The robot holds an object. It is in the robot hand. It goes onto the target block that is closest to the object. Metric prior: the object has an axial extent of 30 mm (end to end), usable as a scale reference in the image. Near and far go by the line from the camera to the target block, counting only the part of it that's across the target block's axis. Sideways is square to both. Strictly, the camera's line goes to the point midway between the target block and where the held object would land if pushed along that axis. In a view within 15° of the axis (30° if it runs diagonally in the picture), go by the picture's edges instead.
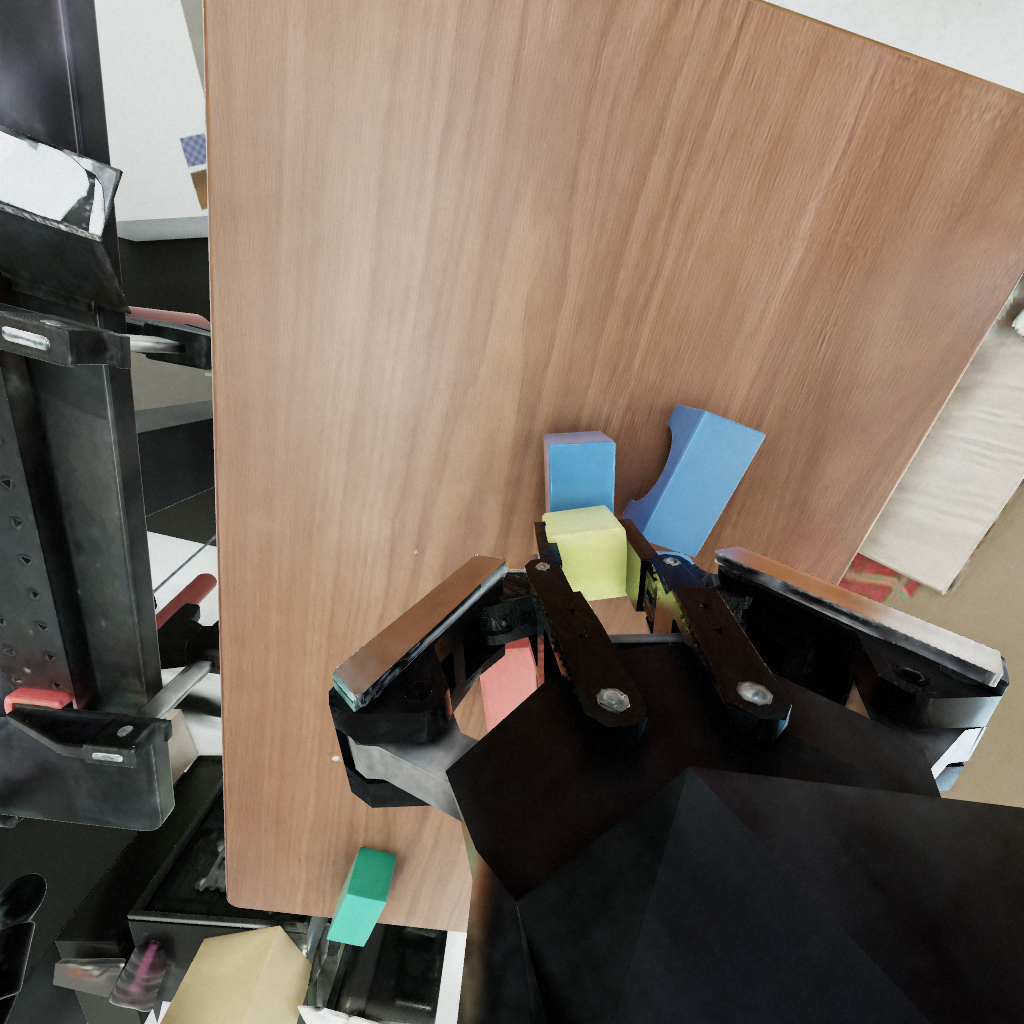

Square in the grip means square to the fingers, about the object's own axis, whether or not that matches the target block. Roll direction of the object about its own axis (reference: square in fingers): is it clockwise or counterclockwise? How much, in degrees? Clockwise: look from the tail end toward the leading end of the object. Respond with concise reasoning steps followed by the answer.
Across its leading end, its midline runs from (545,543) to (609,534)
Square in the fingers, that would run from (545,539) to (609,537)
So it's rolled about 7° counterclockwise
Final answer: counterclockwise, 7°
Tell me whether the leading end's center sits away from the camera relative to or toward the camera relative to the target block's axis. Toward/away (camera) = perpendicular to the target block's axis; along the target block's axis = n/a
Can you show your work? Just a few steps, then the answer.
Leading end at (577,538), target block at (582,510)
Gap along the axis ≈ 1.0 mm
Pushed straight on, it lands at (577,537)
Its miss has a component of 22.5 px away from the camera
Scale that way ≈ 2.05 px/mm
Offset = 22.5 / 2.05 = 11.0 mm
Final answer: away
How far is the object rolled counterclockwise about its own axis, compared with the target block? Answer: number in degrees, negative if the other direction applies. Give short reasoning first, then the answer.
Across its leading end, its midline runs from (545,543) to (609,534)
Matched to the target block, that would run from (545,540) to (609,536)
So it's rolled about 5° counterclockwise
Final answer: 5
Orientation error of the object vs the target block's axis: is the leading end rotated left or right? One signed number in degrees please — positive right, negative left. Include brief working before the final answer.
Leading end at (577,538)
20 mm back along its center line: (585,556)
If it were straight, that would be at (585,559)
The difference has a component of 1.2 px right
At about 2.51 px/mm, that's 1.2 / 2.51 = 0.5 mm
Its tail end leans asin(0.5 / 20) = 1° that way, so its leading end points left
Final answer: -1
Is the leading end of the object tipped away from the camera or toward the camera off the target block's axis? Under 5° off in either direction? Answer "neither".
neither
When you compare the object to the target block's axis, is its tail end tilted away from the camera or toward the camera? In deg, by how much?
toward, 3°
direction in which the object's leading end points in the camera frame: [-0.01, -0.30, 0.95]
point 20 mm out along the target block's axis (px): (591,528)
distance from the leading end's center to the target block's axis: 13.0 mm
